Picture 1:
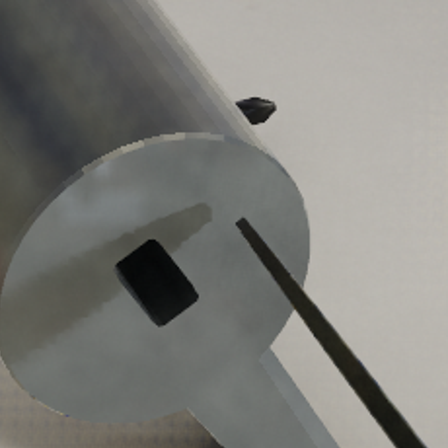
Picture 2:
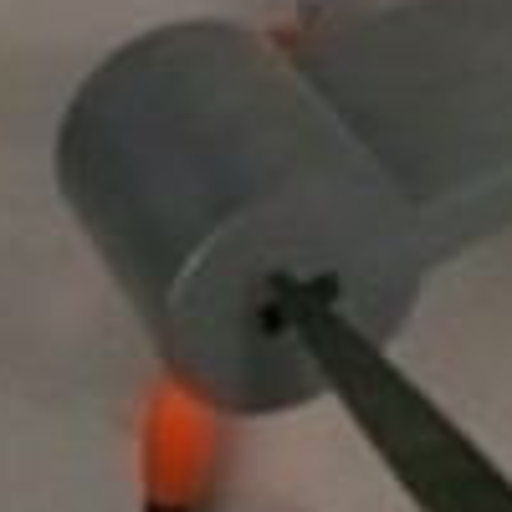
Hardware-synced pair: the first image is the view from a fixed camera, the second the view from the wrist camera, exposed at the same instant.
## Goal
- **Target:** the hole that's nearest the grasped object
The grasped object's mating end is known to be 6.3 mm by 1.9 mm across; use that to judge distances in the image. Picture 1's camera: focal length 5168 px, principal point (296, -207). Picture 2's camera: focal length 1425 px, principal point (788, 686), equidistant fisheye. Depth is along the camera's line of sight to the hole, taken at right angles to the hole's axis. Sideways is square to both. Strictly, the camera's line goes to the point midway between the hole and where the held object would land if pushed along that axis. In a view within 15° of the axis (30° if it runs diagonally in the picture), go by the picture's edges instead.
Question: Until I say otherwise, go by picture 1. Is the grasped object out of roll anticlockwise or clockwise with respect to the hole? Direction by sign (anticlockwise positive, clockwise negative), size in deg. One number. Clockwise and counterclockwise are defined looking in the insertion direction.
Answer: 0
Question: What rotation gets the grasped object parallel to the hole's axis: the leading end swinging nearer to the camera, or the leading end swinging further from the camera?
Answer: further
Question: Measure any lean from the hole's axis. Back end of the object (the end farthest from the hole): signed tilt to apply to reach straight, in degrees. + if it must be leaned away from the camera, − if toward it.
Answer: -3°
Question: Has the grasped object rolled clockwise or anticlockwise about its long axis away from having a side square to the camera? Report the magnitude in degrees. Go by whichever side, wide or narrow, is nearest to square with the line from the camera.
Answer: anticlockwise, 1°
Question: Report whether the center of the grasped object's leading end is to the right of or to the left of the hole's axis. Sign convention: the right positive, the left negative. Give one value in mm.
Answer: 9
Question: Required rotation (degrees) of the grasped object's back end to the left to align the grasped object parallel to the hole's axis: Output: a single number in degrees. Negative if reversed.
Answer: 1
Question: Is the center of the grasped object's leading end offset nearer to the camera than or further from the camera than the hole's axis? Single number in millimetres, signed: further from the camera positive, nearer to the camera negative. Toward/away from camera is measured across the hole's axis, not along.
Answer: -3
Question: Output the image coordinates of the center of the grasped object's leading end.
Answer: (242, 224)
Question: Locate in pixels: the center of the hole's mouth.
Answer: (156, 283)
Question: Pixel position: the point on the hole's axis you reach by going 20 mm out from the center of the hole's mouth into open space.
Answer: (243, 407)
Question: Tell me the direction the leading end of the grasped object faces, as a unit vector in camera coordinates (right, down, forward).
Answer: [-0.42, -0.49, 0.76]
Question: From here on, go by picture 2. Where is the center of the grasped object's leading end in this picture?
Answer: (273, 275)
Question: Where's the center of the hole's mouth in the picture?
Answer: (300, 303)
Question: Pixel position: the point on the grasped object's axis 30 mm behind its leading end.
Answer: (439, 469)
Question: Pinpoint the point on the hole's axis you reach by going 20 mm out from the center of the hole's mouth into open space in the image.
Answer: (391, 425)
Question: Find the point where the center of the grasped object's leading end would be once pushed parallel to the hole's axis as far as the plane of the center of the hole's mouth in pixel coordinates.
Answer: (257, 252)
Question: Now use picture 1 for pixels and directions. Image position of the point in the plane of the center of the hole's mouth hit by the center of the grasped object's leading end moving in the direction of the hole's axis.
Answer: (225, 200)
